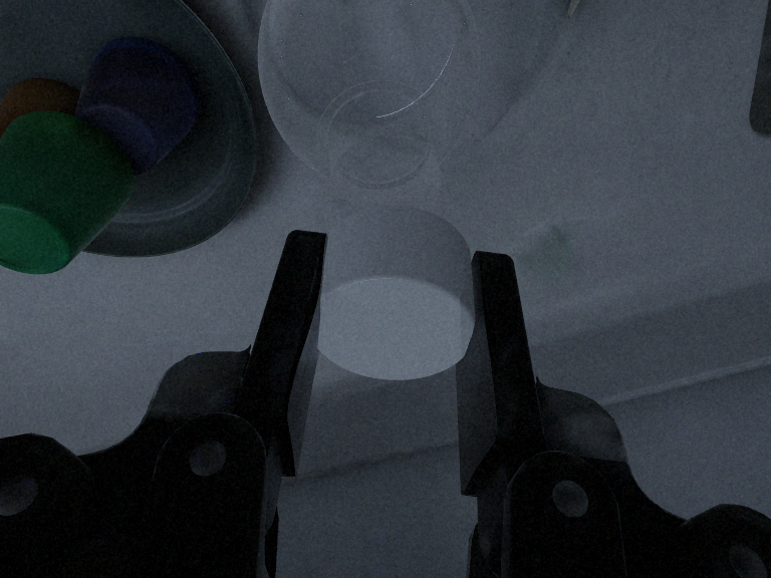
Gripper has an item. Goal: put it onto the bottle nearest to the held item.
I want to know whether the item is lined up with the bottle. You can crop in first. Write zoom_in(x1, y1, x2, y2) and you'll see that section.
zoom_in(200, 20, 560, 380)
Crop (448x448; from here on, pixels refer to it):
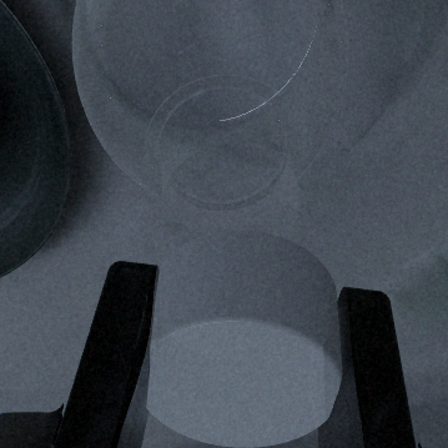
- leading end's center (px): (243, 304)
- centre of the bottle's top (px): (225, 158)
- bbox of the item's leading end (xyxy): [151, 230, 336, 363]
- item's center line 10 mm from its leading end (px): (240, 351)
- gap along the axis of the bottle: 42.1 mm
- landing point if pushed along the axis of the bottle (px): (225, 167)
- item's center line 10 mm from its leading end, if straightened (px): (249, 350)
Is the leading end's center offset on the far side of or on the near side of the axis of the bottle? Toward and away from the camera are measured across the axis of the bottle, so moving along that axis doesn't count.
far side
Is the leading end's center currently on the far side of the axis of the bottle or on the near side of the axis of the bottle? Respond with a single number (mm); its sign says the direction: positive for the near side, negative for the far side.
-2.0
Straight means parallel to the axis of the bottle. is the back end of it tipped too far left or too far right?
left
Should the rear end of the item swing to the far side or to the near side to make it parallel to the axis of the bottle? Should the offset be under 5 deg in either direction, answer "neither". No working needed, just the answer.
neither
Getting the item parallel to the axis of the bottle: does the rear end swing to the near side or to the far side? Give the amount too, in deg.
1 deg to the near side
